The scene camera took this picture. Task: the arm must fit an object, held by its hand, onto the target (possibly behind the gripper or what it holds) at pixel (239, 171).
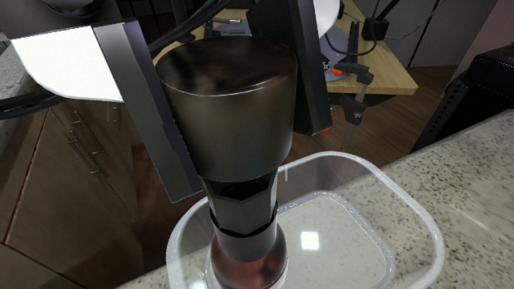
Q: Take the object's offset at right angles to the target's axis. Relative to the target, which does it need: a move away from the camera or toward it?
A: away
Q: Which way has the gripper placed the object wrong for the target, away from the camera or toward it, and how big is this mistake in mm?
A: Toward the camera, 3 mm.
